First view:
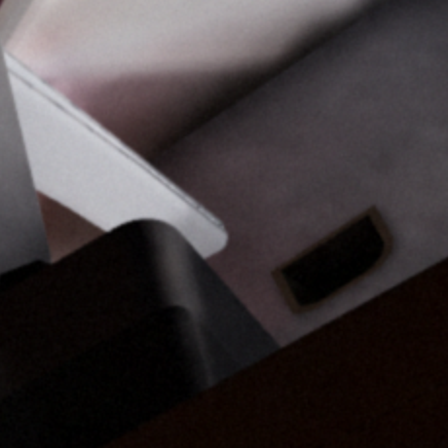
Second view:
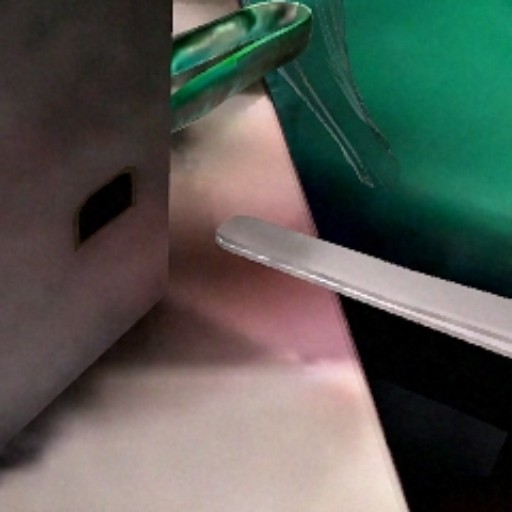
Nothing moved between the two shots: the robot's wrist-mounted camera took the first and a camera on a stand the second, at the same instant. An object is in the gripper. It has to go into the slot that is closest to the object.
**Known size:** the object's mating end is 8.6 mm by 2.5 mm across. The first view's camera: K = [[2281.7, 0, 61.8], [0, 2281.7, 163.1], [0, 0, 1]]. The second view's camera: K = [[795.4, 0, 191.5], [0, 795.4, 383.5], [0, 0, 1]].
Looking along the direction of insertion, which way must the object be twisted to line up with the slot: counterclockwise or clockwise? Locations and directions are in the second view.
counterclockwise
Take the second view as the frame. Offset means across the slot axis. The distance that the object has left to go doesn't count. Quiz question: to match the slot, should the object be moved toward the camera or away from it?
Toward it
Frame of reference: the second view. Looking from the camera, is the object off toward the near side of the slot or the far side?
Far side
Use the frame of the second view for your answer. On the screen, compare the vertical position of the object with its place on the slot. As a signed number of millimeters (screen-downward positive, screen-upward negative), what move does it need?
+3 mm
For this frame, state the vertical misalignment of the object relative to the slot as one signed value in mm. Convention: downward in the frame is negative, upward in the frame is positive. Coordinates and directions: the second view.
+3 mm
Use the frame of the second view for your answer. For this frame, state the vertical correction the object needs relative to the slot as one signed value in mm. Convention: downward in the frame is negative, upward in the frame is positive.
-3 mm
